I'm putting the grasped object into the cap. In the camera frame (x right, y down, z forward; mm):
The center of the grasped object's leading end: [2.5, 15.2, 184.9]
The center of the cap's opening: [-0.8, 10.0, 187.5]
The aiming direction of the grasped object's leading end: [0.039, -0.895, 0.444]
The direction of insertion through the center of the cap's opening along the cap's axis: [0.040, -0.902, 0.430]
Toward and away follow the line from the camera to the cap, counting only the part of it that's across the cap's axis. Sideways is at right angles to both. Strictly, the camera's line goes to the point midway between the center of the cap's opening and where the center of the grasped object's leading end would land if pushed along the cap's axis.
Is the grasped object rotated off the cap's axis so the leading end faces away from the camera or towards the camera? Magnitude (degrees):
away, 0.9°
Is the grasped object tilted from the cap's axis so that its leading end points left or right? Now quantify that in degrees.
left, 0.1°
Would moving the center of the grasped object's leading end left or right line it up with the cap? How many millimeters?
left, 3.5 mm
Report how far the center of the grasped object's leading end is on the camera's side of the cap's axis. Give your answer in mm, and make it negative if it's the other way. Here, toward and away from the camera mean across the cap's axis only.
0.1
